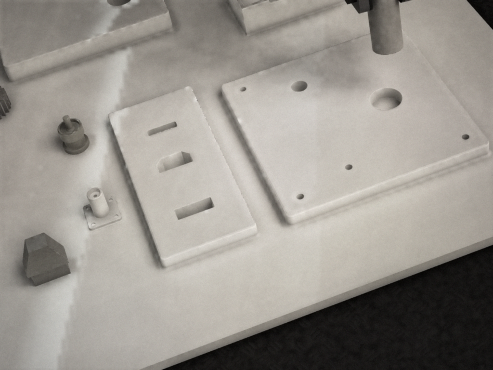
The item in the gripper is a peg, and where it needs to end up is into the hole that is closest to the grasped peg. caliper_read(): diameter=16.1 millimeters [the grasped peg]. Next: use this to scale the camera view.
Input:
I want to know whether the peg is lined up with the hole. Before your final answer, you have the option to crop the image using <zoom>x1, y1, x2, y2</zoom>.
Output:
<zoom>310, 0, 490, 180</zoom>
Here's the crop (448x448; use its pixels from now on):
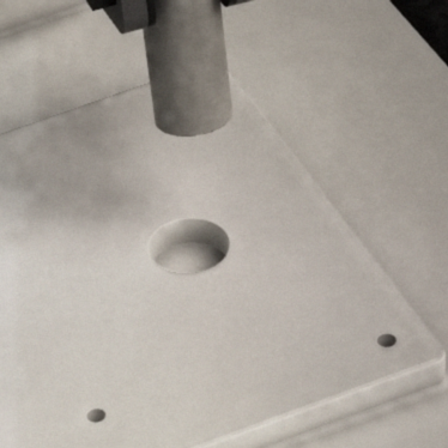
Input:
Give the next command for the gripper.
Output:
Swing the peg's top 3° right and 13° closer to the camera, pivoting on its lower end. Move the peg 3.0 mm left and 5.1 mm closer to the camera. Then guide it straight in.
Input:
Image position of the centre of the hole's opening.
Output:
(188, 245)
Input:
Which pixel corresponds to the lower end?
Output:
(194, 119)
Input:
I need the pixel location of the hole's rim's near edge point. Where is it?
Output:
(190, 272)
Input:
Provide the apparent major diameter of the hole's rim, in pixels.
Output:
80 px
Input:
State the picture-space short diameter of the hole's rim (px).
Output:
54 px
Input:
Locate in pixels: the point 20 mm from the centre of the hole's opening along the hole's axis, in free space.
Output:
(183, 175)
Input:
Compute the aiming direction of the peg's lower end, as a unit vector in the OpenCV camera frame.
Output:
[0.19, 0.82, 0.55]
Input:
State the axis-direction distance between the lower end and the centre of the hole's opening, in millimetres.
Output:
30.6 mm
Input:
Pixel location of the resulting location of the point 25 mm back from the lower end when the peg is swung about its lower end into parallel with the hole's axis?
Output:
(187, 22)
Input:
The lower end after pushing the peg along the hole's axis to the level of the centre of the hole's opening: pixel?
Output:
(201, 228)
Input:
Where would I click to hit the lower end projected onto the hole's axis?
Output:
(180, 136)
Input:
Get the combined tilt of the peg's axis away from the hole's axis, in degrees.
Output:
13°
